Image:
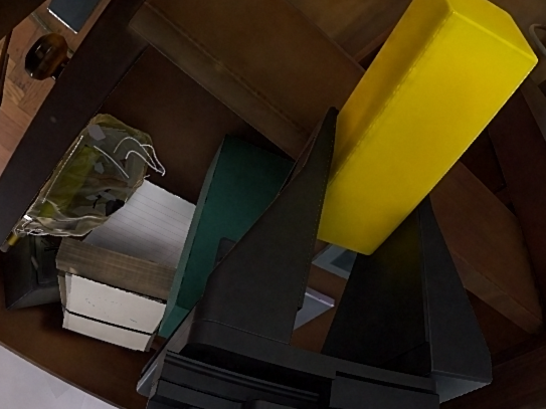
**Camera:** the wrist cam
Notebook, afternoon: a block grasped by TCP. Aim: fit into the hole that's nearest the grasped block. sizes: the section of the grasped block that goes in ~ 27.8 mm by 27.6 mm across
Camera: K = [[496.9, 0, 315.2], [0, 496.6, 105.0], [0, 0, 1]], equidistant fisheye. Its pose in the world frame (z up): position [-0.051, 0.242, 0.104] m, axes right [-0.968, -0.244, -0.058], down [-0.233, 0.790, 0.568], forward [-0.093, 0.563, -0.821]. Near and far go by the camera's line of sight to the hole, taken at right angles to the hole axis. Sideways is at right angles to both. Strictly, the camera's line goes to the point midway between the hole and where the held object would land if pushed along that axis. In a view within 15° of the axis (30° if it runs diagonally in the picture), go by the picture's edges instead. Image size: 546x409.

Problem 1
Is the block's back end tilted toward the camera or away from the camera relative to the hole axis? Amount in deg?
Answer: 1° toward

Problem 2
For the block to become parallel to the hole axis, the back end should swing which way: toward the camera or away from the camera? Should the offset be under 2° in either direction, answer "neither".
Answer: neither

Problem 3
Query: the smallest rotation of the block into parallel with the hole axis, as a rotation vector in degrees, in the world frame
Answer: [1, 0, 0]

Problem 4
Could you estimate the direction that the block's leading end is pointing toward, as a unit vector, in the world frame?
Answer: [0.22, 0.98, -0.01]

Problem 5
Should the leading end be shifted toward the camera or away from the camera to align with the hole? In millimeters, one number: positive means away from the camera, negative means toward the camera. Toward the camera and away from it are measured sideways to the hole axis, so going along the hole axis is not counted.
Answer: 14.7

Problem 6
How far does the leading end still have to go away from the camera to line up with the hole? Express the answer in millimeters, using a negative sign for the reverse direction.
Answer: 14.7

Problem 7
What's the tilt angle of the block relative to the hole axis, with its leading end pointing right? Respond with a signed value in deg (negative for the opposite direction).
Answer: 0

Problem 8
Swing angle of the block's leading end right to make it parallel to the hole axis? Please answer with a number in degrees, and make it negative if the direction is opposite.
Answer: 0

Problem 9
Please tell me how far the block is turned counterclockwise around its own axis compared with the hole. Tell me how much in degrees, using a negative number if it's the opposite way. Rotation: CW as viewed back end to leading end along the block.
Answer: 1

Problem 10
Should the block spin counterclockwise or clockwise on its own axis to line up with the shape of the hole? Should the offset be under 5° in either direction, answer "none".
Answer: none

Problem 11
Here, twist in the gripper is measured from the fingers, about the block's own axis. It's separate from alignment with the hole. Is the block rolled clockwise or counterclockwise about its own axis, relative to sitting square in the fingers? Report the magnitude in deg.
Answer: 1° counterclockwise

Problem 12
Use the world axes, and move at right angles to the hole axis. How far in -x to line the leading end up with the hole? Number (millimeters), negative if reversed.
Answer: -5.0

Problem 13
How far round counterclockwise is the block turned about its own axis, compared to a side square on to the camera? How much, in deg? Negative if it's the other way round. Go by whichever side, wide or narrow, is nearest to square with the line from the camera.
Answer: 27

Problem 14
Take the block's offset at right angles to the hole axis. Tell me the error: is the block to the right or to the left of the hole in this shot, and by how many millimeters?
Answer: To the right, 11.9 millimeters
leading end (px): (334, 213)
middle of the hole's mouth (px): (246, 274)
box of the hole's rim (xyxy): [210, 238, 279, 311]
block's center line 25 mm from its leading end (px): (373, 164)
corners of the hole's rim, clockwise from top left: (222, 238), (279, 259), (272, 311), (210, 290)
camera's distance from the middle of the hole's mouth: 22.9 cm
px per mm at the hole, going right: 2.2

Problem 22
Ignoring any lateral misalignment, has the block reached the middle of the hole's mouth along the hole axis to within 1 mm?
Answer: no
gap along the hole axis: 73.9 mm
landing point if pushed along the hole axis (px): (251, 311)
